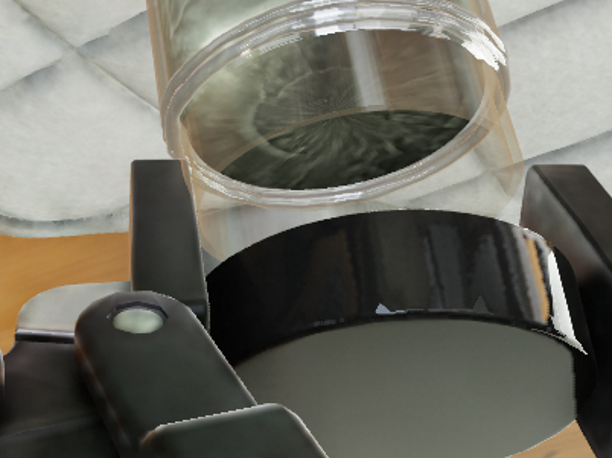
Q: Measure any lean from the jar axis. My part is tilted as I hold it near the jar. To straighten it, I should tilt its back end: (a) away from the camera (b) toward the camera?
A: a

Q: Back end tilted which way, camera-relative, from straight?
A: Toward the camera.

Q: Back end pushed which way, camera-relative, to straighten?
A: Away from the camera.

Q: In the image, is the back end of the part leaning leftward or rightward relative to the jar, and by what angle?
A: Leftward, 4°

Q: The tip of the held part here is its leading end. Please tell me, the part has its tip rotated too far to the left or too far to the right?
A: Too far to the right.

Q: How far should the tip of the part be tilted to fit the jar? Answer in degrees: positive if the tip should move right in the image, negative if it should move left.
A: -4°

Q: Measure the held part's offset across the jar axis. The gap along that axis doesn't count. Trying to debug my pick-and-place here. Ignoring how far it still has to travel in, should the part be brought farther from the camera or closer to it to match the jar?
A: Closer

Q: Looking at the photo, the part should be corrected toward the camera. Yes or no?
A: Yes
